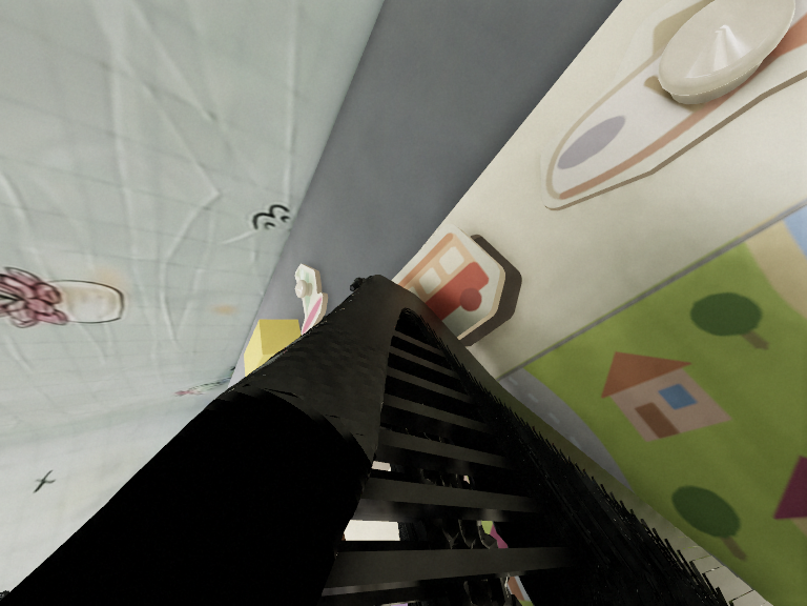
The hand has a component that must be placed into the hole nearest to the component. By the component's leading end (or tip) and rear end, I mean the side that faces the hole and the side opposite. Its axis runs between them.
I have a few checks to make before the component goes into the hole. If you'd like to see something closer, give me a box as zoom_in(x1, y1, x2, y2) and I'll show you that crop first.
zoom_in(280, 150, 600, 470)
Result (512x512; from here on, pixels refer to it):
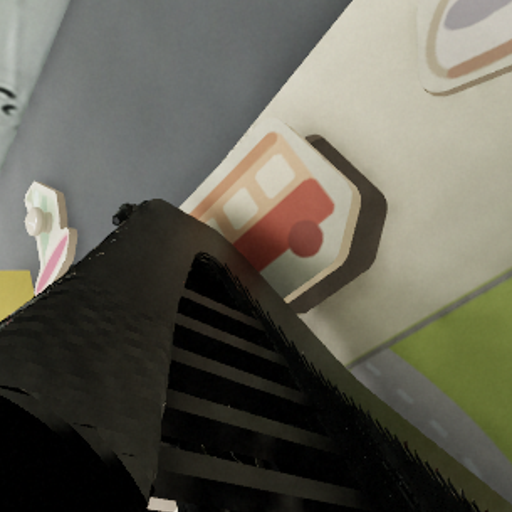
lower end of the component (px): x=208, y=275
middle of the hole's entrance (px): x=245, y=276
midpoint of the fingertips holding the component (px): x=162, y=244
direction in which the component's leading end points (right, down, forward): [0.64, 0.07, 0.76]
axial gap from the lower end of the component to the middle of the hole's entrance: 10.5 mm
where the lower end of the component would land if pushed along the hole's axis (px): x=243, y=275
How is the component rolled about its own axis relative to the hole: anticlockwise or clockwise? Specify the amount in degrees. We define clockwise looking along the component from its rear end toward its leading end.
1° anticlockwise
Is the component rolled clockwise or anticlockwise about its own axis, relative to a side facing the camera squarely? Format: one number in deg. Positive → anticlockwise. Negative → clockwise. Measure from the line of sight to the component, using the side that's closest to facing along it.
35
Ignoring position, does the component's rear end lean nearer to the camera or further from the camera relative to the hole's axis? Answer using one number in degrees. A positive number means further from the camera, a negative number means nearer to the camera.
-8
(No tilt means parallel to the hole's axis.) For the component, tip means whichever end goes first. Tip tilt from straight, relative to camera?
8° away from the camera.
